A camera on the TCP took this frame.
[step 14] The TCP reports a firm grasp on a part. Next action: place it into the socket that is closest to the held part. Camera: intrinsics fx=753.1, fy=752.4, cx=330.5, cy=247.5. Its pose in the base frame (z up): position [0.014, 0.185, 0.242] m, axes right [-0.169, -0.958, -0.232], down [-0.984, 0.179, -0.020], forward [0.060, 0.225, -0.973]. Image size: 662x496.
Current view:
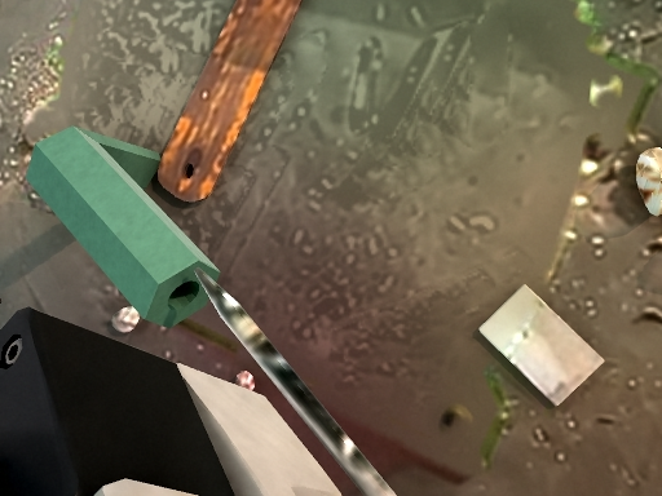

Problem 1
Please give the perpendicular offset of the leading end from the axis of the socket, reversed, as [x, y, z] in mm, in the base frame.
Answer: [-7.2, 5.9, -5.8]

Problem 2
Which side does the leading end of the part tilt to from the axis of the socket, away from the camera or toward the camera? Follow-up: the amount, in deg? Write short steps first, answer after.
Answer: If it were straight, the part would be seen about 57° from end-on
It's seen about 64° from end-on
Its rear end leans 64 - 57 = 7° away from the camera, so its leading end points toward the camera
Answer: toward, 7 deg

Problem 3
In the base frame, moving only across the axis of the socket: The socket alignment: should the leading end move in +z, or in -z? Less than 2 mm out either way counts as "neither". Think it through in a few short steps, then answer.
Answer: Move right ≈ -6.6 mm, along [0.54, -0.78, -0.32]
Move away from the camera ≈ 8.7 mm, along [-0.41, 0.09, -0.91]
z: -6.6 × -0.32 + 8.7 × -0.91 = -5.8 mm
Answer: -z

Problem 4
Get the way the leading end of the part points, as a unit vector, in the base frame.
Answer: [0.81, 0.56, -0.19]

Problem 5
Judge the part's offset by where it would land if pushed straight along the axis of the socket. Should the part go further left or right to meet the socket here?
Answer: left

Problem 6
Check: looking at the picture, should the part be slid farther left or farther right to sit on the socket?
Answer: Farther left

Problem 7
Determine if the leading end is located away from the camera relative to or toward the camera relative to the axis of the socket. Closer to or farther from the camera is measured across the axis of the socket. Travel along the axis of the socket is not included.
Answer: toward

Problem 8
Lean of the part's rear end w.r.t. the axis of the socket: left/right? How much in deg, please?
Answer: left, 3 deg

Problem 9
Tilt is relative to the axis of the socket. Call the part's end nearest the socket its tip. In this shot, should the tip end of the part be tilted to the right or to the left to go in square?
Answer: It should be tilted to the left.
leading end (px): [196, 269]
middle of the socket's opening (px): [183, 295]
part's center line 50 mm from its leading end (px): [326, 429]
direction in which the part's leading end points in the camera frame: [-0.63, -0.69, 0.36]
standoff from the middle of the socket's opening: 2.3 mm
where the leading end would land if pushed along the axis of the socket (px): [191, 263]
